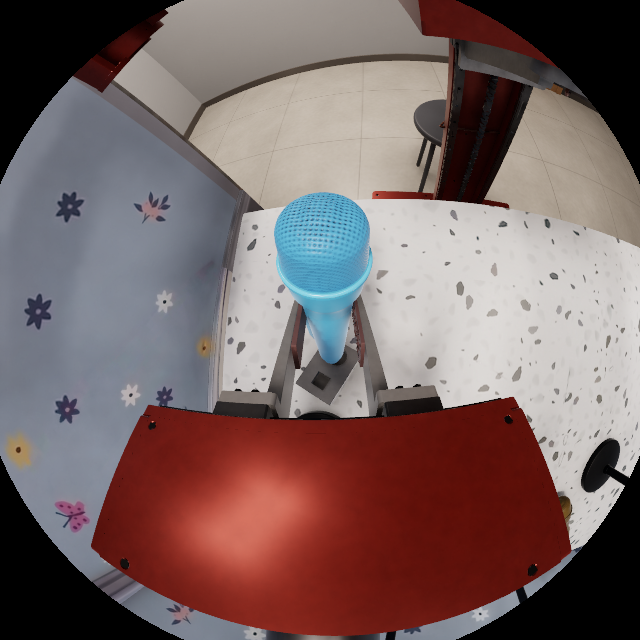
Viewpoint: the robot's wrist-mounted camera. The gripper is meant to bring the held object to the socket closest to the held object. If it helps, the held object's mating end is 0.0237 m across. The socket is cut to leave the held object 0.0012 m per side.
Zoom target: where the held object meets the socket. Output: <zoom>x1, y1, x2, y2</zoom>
<zoom>290, 300, 390, 400</zoom>
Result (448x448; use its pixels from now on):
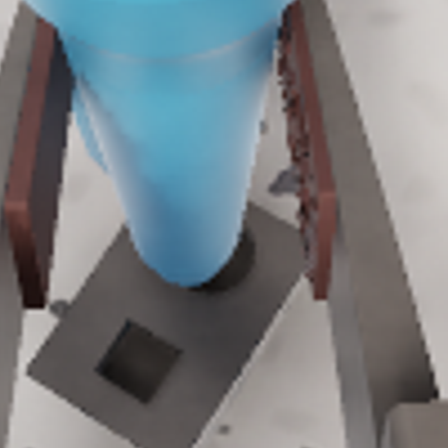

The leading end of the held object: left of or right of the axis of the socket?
left

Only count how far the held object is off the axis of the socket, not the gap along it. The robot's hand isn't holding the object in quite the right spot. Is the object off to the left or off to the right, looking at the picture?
It's off to the left.

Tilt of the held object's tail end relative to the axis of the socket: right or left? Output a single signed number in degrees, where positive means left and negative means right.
-1.1

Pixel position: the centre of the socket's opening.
(210, 249)

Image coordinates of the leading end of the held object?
(187, 248)

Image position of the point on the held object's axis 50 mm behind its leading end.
(183, 196)

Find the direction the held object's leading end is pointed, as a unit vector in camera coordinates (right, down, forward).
[0.07, 0.40, 0.92]

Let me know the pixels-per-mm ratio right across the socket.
3.4

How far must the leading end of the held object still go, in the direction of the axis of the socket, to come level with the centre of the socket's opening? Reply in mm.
Hard to tell when looking along the axis: roughly 0 to 9 mm. A look from the side would settle it.

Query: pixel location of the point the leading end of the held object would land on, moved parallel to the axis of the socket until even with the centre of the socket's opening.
(187, 251)
